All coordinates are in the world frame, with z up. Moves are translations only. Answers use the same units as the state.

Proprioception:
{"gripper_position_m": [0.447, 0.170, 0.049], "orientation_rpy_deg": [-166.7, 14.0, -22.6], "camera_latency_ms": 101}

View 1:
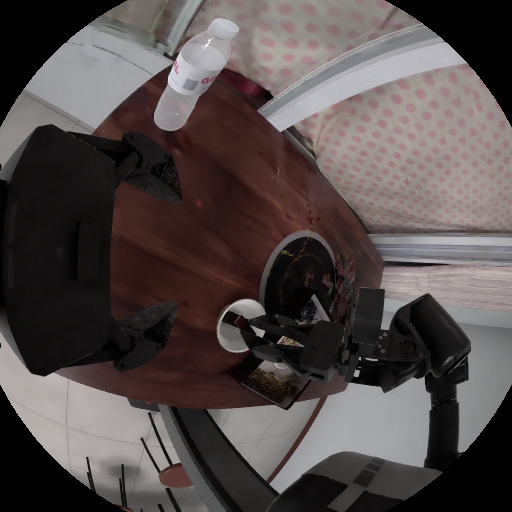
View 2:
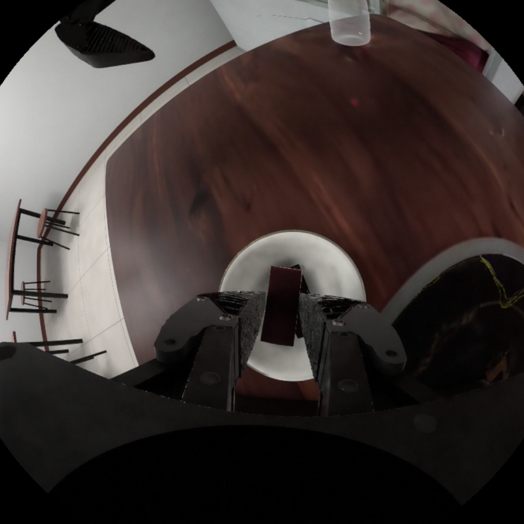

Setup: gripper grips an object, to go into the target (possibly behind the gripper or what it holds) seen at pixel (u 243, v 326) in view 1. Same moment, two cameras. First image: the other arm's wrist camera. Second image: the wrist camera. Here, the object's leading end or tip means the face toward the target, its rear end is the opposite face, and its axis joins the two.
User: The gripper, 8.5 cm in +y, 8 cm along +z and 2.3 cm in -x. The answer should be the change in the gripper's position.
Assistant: [-0.023, 0.085, 0.080]
